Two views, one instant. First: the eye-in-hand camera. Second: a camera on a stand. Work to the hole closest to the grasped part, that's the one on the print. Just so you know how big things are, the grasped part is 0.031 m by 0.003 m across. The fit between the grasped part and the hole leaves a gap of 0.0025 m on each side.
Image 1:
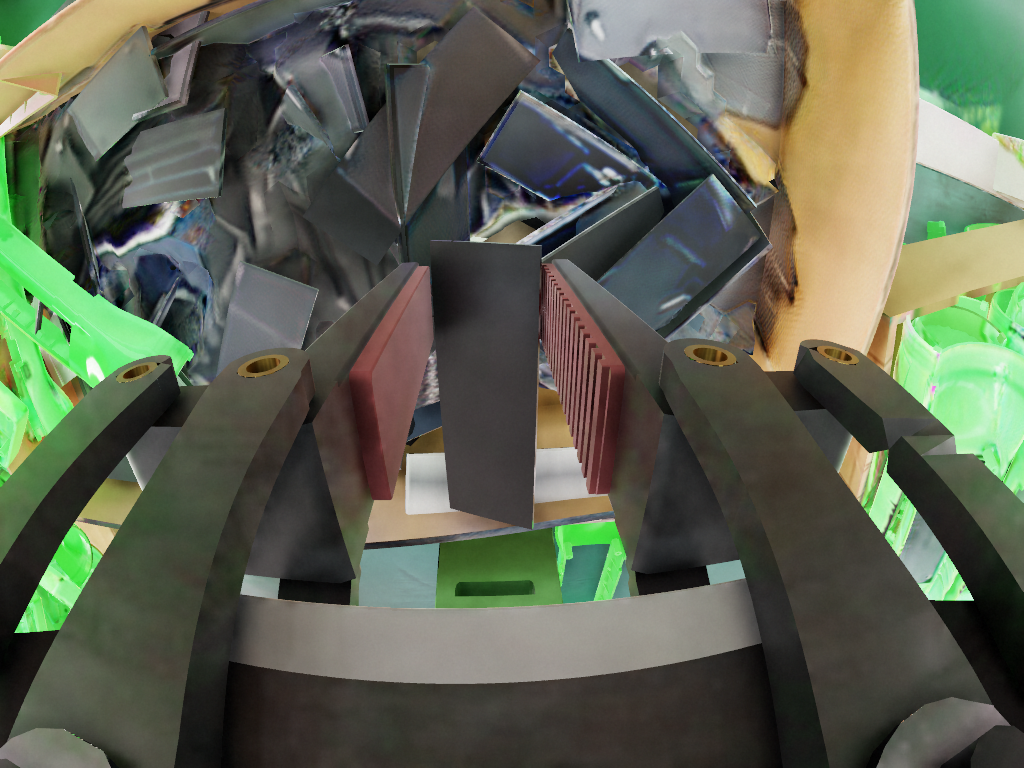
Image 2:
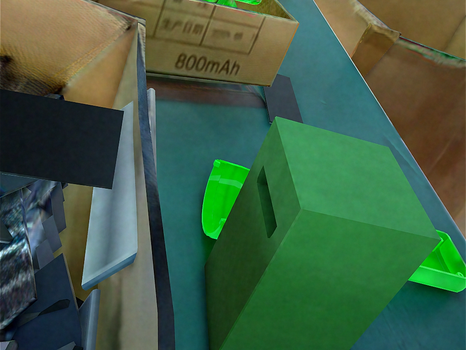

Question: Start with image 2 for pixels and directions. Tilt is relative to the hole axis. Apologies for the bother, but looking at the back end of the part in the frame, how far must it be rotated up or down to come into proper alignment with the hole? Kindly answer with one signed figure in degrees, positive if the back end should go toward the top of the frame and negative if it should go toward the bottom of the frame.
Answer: +4°
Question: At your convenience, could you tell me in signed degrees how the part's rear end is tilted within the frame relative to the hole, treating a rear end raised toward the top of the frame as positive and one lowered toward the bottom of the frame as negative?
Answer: -4°
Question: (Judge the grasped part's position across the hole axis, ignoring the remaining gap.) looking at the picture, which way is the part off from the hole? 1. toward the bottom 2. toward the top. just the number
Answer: 2
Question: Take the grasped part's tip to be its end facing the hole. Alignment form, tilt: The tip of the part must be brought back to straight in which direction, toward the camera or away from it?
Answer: The tip must be brought back 3° away from the camera.
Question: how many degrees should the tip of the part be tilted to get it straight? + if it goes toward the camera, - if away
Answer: -3°
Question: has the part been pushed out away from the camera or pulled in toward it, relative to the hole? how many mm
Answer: pulled in toward the camera, 4.9 mm
